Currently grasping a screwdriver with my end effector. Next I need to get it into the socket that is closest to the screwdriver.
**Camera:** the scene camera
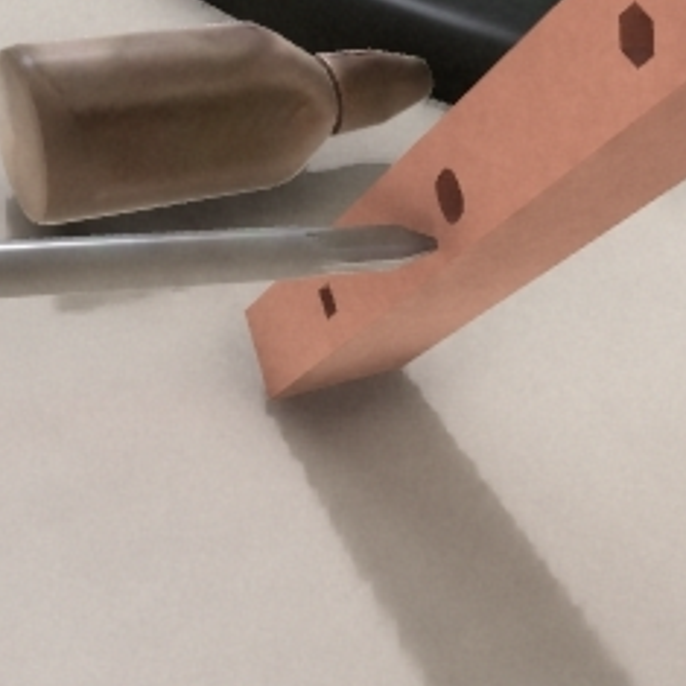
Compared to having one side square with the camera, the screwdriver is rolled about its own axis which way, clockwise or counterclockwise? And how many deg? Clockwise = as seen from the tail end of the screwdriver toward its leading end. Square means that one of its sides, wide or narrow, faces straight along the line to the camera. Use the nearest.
Can't tell exactly from this view: somewhere between 2° clockwise and 27° counterclockwise. A closer look or another angle would help.

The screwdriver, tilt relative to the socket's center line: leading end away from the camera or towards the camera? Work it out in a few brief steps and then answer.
If it were straight, the screwdriver would be seen about 65° from end-on
It's seen about 71° from end-on
Its tail end leans 71 - 65 = 6° away from the camera, so its leading end points towards the camera
So: towards

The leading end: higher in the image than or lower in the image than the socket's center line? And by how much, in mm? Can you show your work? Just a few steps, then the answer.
Leading end at [436, 245], socket at [449, 196]
Gap along the axis ≈ 1.3 mm
Pushed straight in, it lands at [446, 242]
Its miss has a component of 45.4 px down in the image
Scale that way ≈ 8.81 px/mm
Offset = 45.4 / 8.81 = 5.2 mm
So: 5.2 mm lower

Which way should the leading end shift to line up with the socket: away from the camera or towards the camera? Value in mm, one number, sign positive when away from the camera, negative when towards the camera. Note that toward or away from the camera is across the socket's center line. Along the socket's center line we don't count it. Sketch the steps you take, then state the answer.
Leading end at [436, 245], socket at [449, 196]
Gap along the axis ≈ 1.3 mm
Pushed straight in, it lands at [446, 242]
Its miss has a component of 12.1 px away from the camera
Scale that way ≈ 3.9 px/mm
Offset = 12.1 / 3.9 = 3.1 mm
So: -3.1
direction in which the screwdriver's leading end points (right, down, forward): [0.88, -0.03, 0.47]
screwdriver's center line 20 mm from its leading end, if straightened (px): [267, 280]
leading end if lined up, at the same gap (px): [438, 198]
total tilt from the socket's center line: 10°
